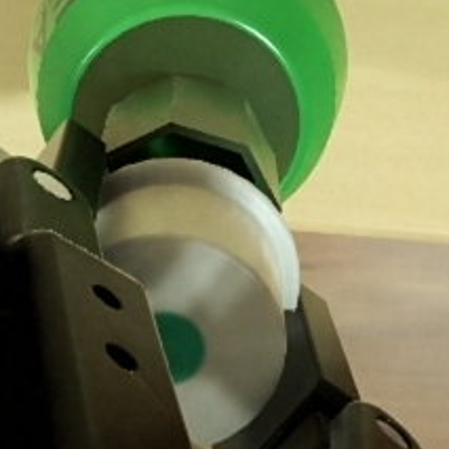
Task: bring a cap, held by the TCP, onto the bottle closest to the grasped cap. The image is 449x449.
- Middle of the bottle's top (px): (180,217)
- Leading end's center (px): (173,277)
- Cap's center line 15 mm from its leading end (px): (167,320)
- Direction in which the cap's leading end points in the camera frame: [0.04, -0.34, 0.94]
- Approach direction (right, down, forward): [0.02, -0.46, 0.89]
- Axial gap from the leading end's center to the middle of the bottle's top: 5 mm
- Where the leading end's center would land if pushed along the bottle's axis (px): (174,261)
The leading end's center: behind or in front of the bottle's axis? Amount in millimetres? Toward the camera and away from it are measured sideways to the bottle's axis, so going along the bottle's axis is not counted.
7 mm behind
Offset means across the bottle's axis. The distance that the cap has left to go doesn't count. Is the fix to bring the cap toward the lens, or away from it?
Toward the lens, 7 mm.
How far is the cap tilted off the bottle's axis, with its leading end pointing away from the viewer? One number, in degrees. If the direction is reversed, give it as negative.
7
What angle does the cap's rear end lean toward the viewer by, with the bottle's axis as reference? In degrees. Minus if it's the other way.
7
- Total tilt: 8°
